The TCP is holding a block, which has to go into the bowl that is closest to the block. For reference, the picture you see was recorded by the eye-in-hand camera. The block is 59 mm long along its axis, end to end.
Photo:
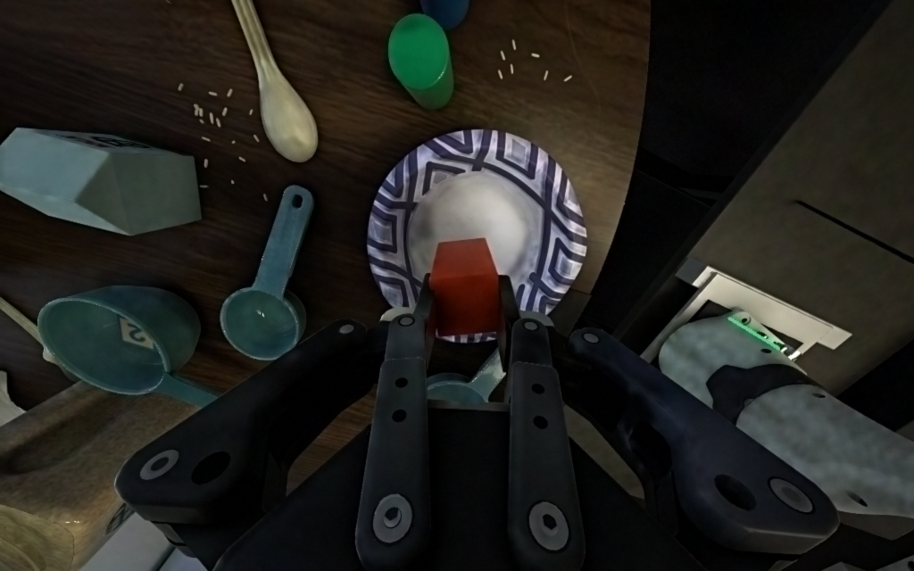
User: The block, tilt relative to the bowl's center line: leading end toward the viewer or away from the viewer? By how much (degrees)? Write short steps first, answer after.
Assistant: If it were straight, the block would be seen about 20° from end-on
It's seen about 20° from end-on
Its tail end leans 20 - 20 = 0°
Answer: 0 degrees
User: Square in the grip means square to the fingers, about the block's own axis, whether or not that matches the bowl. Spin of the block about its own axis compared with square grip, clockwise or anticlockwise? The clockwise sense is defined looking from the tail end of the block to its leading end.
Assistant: anticlockwise
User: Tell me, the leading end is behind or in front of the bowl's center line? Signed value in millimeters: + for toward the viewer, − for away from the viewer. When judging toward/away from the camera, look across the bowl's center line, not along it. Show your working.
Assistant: Leading end at (464, 262), bowl at (474, 252)
Gap along the axis ≈ 19.9 mm
Pushed straight in, it lands at (464, 252)
Its miss has a component of 0.5 px toward the viewer
Scale that way ≈ 1.37 px/mm
Offset = 0.5 / 1.37 = 0.4 mm
Answer: 0.4
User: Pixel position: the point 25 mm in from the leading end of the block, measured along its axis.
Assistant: (464, 277)
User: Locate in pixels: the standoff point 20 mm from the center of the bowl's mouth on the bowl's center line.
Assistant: (475, 262)
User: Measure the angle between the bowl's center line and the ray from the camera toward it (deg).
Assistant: 18
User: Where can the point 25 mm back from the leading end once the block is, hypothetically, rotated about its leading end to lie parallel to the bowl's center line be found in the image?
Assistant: (463, 277)
